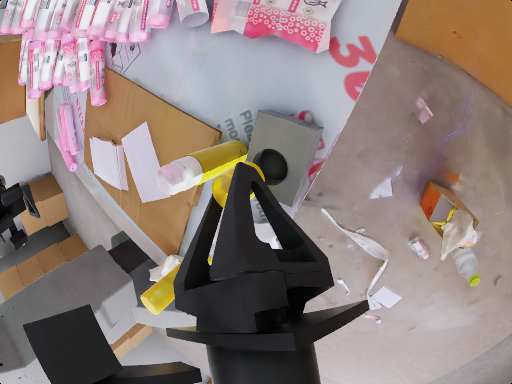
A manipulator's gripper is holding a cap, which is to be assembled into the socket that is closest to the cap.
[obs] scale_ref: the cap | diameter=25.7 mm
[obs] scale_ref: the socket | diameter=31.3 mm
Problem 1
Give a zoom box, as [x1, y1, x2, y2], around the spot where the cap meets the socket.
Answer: [200, 120, 300, 220]
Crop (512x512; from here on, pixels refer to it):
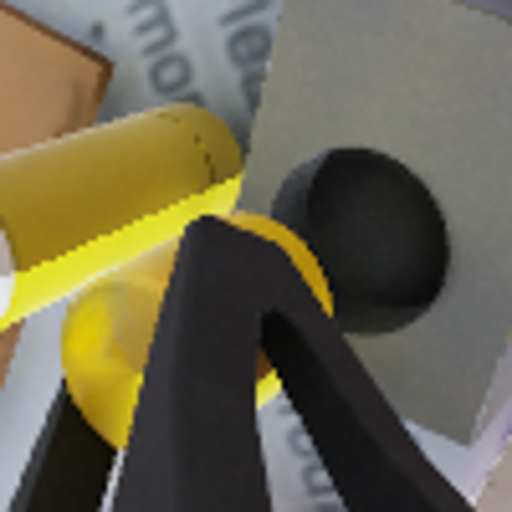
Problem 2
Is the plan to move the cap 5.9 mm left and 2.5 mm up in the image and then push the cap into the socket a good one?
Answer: Not yet. That move goes the wrong way. Move the cap 5.9 mm right and 2.5 mm up in the image. Then push it straight in.
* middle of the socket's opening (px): (356, 243)
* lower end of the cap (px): (249, 298)
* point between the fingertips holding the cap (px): (178, 289)
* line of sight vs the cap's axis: 35°
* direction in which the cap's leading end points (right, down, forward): [0.45, -0.37, 0.81]
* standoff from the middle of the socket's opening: 25.1 mm
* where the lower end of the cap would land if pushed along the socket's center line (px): (322, 253)
